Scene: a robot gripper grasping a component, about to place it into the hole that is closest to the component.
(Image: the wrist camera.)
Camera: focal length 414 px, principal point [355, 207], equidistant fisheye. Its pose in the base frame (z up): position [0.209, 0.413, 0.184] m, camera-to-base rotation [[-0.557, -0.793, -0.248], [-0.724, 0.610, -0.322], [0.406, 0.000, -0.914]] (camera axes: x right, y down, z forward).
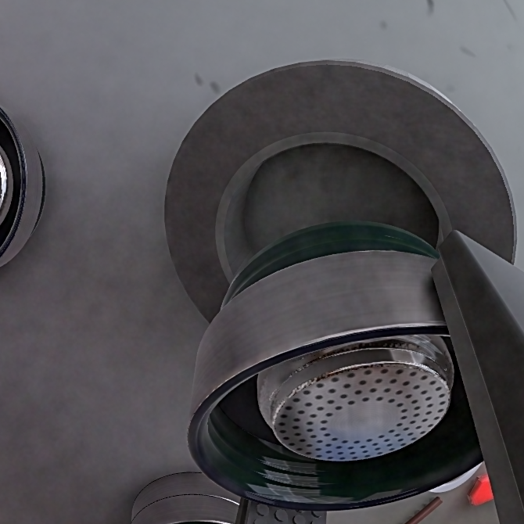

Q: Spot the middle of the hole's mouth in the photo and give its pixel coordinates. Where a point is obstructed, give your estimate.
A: [329, 254]
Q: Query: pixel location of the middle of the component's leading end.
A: [342, 321]
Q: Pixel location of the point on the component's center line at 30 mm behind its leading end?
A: [364, 421]
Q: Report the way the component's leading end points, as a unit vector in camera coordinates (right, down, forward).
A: [-0.17, -0.47, 0.87]
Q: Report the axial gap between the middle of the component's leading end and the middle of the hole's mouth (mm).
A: 14.8 mm
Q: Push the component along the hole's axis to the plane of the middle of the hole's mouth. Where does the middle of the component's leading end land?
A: [349, 290]
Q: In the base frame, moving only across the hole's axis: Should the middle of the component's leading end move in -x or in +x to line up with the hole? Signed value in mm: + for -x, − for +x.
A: -12.2
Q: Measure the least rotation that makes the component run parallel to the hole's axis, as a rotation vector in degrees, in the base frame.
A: [-9, 12, -9]
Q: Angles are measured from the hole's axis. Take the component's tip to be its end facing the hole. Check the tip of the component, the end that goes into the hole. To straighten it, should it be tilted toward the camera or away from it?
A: Away from it
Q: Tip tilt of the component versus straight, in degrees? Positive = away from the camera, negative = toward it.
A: -3°
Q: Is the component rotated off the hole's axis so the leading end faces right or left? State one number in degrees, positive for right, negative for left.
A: -17
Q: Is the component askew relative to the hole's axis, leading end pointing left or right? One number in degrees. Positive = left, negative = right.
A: 17
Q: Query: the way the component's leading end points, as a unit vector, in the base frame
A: [0.25, -0.44, -0.86]
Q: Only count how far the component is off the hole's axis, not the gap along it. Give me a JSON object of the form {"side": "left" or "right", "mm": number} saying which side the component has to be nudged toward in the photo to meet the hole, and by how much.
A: {"side": "left", "mm": 7.8}
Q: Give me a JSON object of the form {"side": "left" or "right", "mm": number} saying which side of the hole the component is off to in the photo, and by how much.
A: {"side": "right", "mm": 7.8}
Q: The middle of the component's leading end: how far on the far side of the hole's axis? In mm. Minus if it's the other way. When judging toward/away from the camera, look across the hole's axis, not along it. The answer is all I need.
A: 9.6
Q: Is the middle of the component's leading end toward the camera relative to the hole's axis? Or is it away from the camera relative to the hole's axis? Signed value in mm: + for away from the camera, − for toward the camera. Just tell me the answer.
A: 9.6
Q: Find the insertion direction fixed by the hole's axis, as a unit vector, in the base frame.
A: [0.00, -0.60, -0.80]
